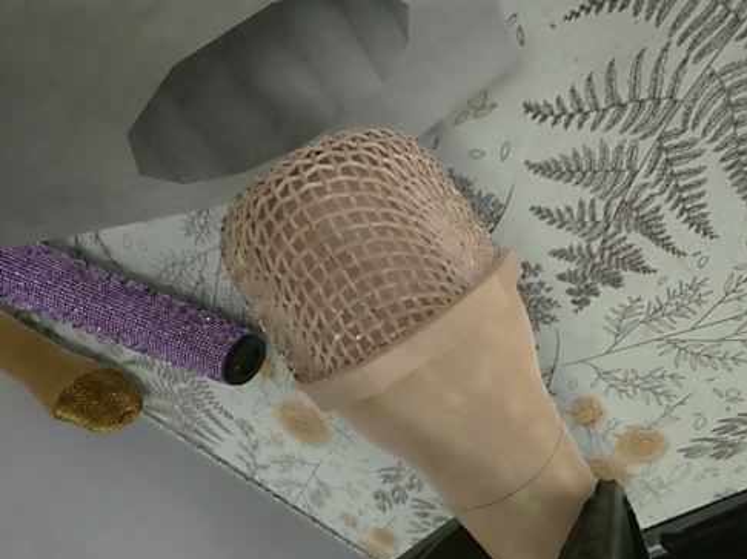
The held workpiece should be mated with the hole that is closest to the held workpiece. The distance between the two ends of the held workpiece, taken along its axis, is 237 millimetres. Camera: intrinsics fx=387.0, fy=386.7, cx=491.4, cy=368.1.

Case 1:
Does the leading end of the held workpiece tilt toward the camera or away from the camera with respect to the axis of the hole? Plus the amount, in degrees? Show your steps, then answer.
If it were straight, the held workpiece would be seen about 77° from end-on
It's seen about 77° from end-on
Its rear end leans 77 - 77 = 0°
Answer: 0 degrees

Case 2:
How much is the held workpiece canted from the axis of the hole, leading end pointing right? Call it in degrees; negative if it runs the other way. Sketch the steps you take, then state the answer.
Leading end at (296, 159)
50 mm back along its center line: (449, 380)
If it were straight, that would be at (450, 380)
The difference has a component of 1.2 px left
At about 4.49 px/mm, that's 1.2 / 4.49 = 0.3 mm
Its rear end leans asin(0.3 / 50) = 0° that way
Answer: 0

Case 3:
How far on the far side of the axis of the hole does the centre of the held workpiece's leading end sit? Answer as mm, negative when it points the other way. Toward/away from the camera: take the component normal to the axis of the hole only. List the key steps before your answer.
Leading end at (296, 159), hole at (286, 102)
Gap along the axis ≈ 9.0 mm
Pushed straight in, it lands at (258, 105)
Its miss has a component of 11.0 px toward the camera
Scale that way ≈ 2.51 px/mm
Offset = 11.0 / 2.51 = 4.4 mm
Answer: -4.4
